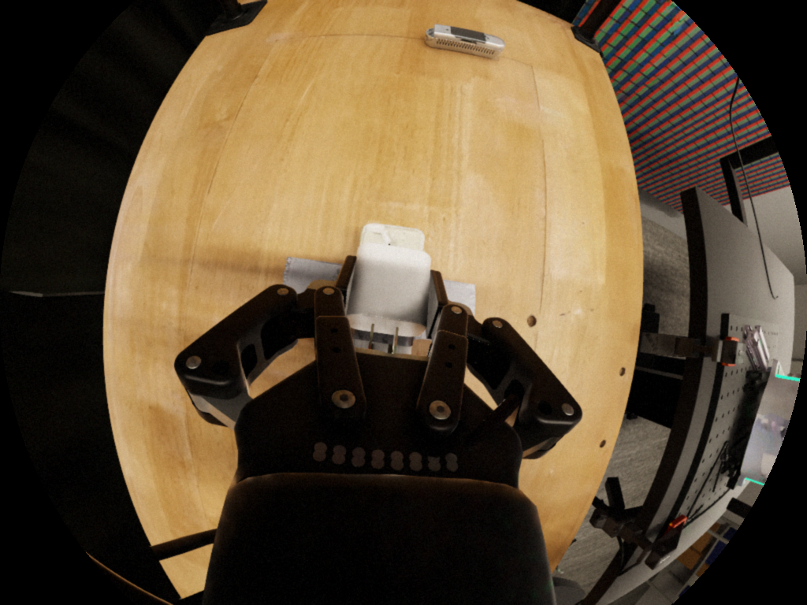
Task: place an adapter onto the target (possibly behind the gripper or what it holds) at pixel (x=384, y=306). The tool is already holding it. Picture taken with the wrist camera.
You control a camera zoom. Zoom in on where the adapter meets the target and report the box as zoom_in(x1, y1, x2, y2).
zoom_in(280, 230, 430, 380)
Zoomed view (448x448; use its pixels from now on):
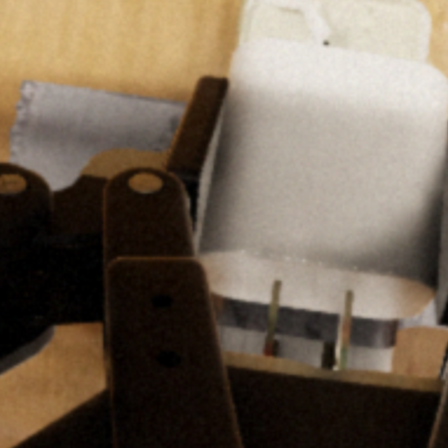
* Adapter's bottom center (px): (317, 210)
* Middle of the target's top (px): (313, 229)
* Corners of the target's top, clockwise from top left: (237, 107), (417, 131), (389, 350), (209, 327)
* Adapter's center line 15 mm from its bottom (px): (326, 179)
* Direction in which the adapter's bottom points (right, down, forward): [-0.16, 0.36, 0.92]
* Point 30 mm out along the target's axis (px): (313, 228)
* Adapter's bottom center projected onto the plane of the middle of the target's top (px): (317, 211)
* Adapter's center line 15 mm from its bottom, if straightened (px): (318, 207)
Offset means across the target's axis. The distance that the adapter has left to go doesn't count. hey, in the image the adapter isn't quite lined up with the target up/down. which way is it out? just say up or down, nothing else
up
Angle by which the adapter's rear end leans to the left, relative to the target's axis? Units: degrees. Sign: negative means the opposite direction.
-6
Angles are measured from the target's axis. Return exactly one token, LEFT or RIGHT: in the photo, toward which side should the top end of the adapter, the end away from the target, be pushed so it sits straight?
LEFT
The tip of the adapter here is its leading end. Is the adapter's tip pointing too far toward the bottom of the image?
Yes
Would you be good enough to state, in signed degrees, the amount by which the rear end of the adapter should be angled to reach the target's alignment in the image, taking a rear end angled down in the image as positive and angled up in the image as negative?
+20°
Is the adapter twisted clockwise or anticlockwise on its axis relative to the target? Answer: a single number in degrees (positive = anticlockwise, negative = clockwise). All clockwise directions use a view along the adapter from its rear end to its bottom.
-1
